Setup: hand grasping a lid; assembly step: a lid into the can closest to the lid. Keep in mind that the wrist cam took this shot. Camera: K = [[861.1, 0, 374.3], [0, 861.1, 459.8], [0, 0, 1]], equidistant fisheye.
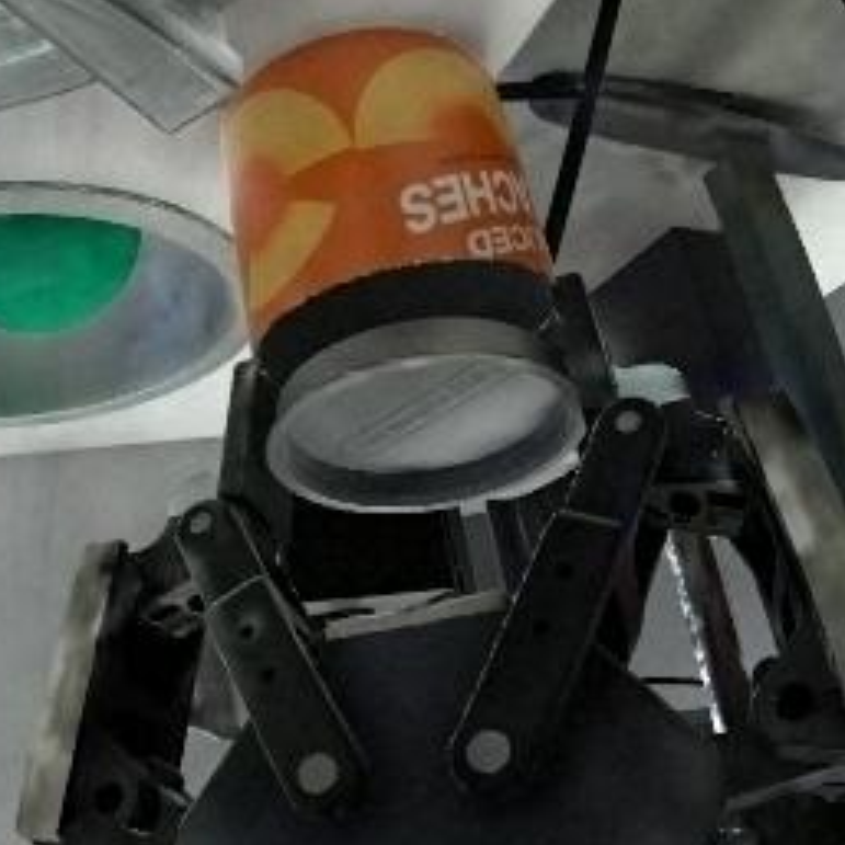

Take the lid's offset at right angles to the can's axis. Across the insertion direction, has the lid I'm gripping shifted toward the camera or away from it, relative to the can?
It has shifted away from the camera.

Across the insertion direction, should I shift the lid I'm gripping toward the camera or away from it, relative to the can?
I should shift it toward the camera.

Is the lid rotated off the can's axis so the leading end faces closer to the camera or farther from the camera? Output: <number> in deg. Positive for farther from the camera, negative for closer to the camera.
+13

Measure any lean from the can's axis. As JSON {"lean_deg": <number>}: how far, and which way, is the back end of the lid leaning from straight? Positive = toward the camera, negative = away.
{"lean_deg": 13}

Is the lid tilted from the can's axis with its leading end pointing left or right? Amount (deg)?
Right, 3°

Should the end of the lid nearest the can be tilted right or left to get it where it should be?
left

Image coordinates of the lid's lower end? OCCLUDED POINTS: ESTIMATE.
[423, 405]

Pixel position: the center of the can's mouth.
[408, 333]

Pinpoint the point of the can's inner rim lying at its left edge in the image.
[261, 367]

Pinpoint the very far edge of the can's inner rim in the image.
[419, 381]

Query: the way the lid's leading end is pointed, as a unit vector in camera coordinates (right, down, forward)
[-0.11, -0.89, 0.45]

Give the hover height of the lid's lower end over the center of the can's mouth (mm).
13.8 mm

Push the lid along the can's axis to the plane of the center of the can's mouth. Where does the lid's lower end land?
[409, 344]

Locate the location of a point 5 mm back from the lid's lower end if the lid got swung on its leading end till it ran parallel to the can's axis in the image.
[428, 428]

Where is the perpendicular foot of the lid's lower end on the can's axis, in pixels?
[422, 396]
